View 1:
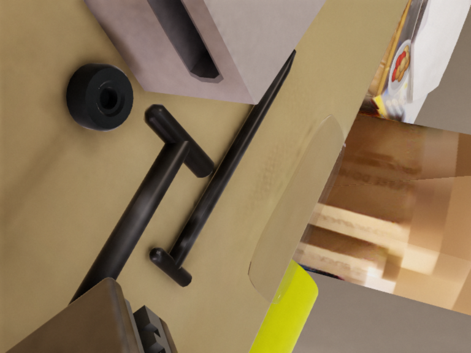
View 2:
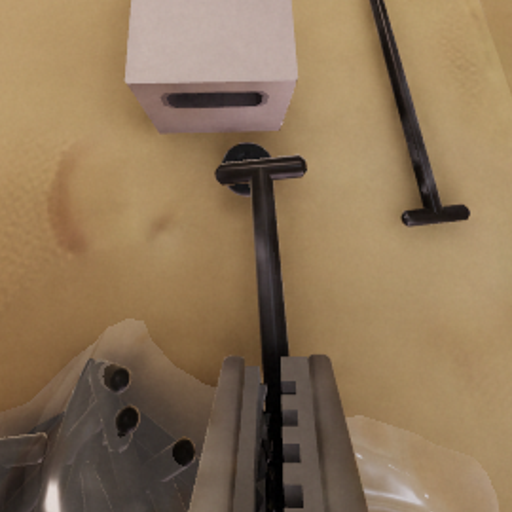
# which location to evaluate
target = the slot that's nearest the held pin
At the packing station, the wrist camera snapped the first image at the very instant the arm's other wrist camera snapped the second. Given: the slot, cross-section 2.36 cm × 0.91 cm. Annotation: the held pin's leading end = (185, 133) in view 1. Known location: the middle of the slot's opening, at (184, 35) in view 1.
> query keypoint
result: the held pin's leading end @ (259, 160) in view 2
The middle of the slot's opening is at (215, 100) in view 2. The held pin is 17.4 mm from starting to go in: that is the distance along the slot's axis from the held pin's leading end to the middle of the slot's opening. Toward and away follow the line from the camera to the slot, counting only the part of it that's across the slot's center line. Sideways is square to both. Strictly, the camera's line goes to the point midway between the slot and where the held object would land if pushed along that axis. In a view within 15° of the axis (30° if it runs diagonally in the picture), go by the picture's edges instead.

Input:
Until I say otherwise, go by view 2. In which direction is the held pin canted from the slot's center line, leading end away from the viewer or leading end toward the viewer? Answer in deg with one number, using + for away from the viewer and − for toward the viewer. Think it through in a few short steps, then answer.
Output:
If it were straight, the held pin would be seen about 76° from end-on
It's seen about 71° from end-on
Its rear end leans 76 - 71 = 5° toward the viewer, so its leading end points away from the viewer
Final answer: 5
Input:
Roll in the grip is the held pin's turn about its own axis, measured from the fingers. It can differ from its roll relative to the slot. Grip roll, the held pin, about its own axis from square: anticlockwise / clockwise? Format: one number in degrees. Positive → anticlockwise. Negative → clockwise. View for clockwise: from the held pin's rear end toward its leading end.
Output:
3
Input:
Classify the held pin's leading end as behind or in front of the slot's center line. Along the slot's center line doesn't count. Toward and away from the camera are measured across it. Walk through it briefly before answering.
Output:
View 2: leading end at (259, 160), slot at (215, 100)
View 1: leading end at (185, 133), slot at (184, 35)
Let g be the gap along the axis, d the offset away from view 2's camera, and s the offset to the right in view 2
s ≈ 10.0 mm
In view 2 it looks 13.0 mm out along the axis: 0.92 g + 0.4 d - 0.02 s = 13.0
In view 1 it looks 12.1 mm across the axis (right is positive): -0.57 d + 0.82 s = 12.1
Solving: g = 17.3 mm, d = -6.8 mm
Final answer: in front
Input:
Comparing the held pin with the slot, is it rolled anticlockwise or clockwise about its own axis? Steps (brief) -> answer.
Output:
Across its leading end, its midline runs from (215, 165) to (304, 155)
Matched to the slot, that would run from (214, 162) to (304, 157)
So it's rolled about 10° anticlockwise
Final answer: anticlockwise
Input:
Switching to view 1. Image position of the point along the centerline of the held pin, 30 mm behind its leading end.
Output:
(109, 263)
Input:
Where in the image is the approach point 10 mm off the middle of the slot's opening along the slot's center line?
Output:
(157, 68)
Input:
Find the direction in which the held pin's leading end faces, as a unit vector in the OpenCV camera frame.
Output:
[0.40, -0.80, 0.45]
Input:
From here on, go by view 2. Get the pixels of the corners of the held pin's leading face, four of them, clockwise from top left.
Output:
(213, 162), (304, 151), (305, 158), (218, 168)
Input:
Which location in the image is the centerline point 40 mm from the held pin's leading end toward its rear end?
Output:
(277, 377)
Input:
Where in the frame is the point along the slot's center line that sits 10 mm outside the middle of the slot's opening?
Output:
(215, 138)
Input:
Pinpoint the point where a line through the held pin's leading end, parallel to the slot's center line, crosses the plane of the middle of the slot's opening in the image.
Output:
(256, 87)
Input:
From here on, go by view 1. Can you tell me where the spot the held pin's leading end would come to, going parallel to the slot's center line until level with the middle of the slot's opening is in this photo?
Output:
(228, 73)
